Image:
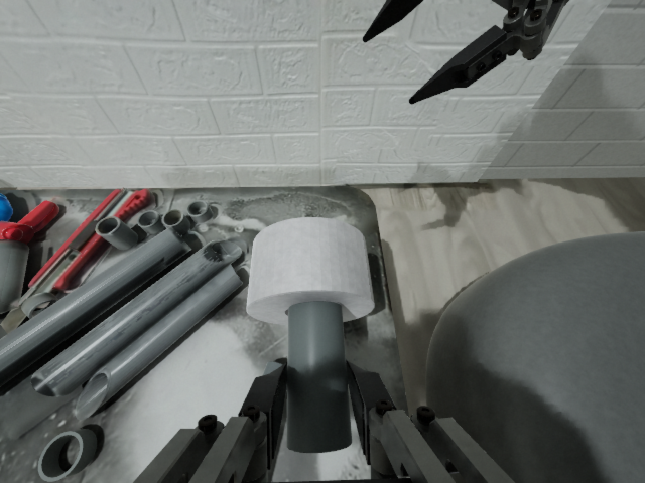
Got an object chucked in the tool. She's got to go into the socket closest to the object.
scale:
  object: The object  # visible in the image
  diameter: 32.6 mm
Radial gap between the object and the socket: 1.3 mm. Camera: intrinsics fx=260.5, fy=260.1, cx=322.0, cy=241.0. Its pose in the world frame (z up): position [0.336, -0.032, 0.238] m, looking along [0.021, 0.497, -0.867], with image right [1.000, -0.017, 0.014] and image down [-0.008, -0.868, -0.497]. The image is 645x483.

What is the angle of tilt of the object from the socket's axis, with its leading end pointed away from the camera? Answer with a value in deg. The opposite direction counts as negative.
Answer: -3.4
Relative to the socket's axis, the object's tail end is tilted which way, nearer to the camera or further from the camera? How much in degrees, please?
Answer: further, 3.4 degrees
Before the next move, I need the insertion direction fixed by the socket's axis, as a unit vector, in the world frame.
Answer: [-0.03, 1.00, 0.00]
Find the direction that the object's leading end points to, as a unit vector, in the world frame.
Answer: [-0.03, 1.00, 0.06]
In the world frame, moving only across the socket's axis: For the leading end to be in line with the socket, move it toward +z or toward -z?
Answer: -z
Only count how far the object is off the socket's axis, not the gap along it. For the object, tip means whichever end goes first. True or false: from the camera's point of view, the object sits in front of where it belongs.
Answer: True
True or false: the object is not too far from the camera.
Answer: True
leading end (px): (315, 307)
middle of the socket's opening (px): (311, 312)
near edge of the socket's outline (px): (311, 304)
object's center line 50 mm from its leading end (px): (318, 401)
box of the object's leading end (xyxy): [288, 301, 341, 312]
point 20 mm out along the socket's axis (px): (312, 343)
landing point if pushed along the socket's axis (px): (315, 305)
